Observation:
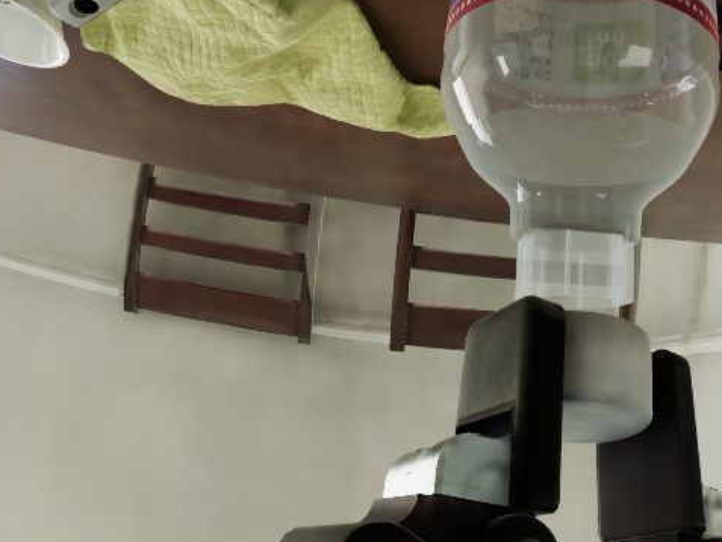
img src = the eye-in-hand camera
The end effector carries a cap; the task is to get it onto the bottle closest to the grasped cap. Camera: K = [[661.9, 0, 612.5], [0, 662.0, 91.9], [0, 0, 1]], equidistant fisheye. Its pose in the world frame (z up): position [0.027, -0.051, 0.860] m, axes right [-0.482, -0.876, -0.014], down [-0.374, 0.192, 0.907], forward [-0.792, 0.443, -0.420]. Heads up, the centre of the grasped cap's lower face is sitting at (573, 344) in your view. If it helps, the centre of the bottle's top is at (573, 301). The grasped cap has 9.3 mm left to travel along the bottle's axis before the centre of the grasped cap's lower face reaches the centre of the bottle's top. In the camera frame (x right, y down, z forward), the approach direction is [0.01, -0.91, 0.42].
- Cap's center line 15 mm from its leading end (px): (572, 416)
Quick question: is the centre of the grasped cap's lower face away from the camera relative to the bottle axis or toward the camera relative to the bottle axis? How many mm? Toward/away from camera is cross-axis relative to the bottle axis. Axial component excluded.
Unclear from this view: somewhere between 17 mm toward and 5 mm toward. I'd look again from closer, or from another side.
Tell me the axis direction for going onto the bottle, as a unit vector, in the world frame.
[0.00, 0.00, -1.00]
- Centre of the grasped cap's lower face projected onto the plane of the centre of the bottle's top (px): (574, 297)
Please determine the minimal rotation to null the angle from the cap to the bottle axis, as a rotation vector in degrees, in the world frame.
[-12, -18, 0]
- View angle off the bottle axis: 83.4°
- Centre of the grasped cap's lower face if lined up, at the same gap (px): (572, 346)
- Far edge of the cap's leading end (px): (573, 372)
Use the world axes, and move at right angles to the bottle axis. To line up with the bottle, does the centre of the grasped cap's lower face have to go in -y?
No
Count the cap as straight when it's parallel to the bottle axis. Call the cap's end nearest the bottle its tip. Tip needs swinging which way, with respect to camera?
Toward the camera.
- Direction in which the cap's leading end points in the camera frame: [-0.01, -0.69, 0.72]
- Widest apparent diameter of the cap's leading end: 154 px
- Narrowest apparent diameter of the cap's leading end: 63 px
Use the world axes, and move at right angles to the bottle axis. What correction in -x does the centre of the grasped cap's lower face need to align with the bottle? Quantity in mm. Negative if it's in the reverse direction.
6
